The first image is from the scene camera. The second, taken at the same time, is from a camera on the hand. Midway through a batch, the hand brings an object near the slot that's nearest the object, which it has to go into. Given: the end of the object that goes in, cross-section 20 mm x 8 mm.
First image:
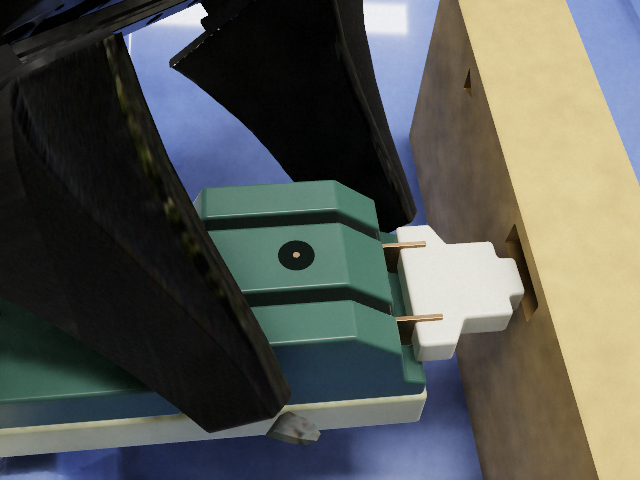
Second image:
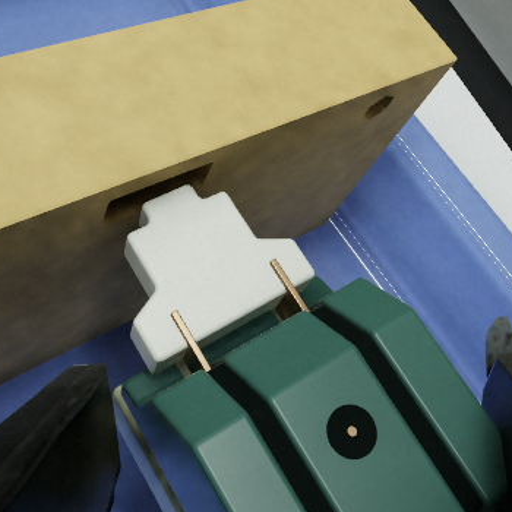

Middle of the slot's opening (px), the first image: (520, 272)
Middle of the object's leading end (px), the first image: (516, 283)
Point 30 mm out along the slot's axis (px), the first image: (391, 283)
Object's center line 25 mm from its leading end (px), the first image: (409, 291)
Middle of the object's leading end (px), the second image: (163, 202)
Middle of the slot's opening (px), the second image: (158, 193)
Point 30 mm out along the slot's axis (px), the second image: (249, 336)
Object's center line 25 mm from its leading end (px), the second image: (234, 319)
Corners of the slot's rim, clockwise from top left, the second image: (109, 201), (214, 161), (201, 187), (100, 227)
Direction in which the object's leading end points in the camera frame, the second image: [-0.55, -0.79, 0.29]
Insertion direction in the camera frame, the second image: [-0.56, -0.78, 0.28]
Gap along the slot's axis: 0.6 mm
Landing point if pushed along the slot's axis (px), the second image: (161, 199)
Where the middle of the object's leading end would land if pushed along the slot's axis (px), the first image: (518, 283)
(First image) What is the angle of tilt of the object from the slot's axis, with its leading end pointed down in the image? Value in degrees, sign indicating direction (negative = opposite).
1
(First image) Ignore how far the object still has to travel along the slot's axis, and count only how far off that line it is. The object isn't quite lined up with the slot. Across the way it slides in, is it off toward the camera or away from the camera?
away
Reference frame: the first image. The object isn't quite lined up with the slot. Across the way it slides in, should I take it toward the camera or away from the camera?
toward
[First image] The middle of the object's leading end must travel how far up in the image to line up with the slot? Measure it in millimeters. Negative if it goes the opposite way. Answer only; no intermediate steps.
2.6
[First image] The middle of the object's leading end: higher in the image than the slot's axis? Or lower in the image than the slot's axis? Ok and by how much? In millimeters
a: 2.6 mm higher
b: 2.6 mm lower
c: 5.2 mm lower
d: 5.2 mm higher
b
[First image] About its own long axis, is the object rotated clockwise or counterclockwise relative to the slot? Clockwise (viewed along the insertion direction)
Counterclockwise
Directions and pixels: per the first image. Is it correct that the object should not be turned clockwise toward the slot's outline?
No
